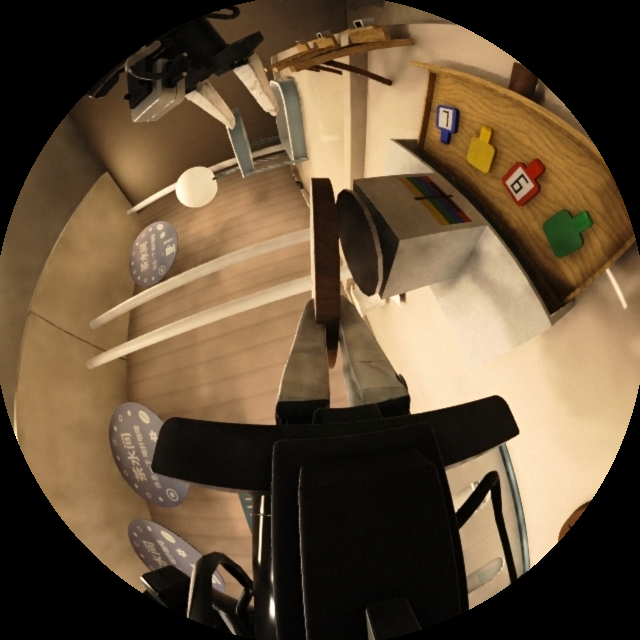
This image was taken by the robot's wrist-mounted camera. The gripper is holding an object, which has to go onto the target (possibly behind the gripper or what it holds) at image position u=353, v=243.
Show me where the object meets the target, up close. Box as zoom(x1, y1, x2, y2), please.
zoom(170, 110, 420, 360)
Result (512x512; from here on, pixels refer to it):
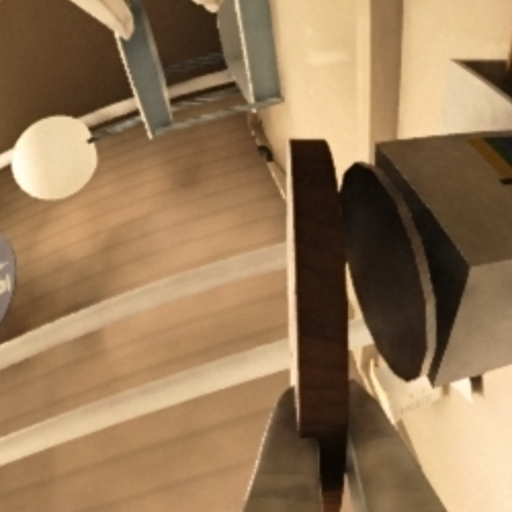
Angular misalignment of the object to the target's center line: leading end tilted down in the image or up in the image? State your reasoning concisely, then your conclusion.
Leading end at x=322, y=334
10 mm back along its center line: x=294, y=335
If it were straight, that would be at x=295, y=342
The difference has a component of 7.1 px up in the image
At about 2.81 px/mm, that's 7.1 / 2.81 = 2.5 mm
Its tail end leans asin(2.5 / 10) = 14° that way, so its leading end points down in the image
So: Down
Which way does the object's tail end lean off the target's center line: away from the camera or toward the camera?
Away
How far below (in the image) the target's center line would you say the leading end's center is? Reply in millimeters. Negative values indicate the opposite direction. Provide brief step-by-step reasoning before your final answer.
Leading end at x=322, y=334, target at x=376, y=274
Gap along the axis ≈ 21.8 mm
Pushed straight on, it lands at x=379, y=318
Its miss has a component of 44.1 px down in the image
Scale that way ≈ 2.84 px/mm
Offset = 44.1 / 2.84 = 15.5 mm
So: 15.5
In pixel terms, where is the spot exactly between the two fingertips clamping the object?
x=316, y=403
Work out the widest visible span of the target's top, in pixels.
226 px
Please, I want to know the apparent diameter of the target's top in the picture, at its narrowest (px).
68 px
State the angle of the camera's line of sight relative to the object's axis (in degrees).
85°
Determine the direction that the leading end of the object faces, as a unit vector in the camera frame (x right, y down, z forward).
[1.00, -0.03, 0.04]
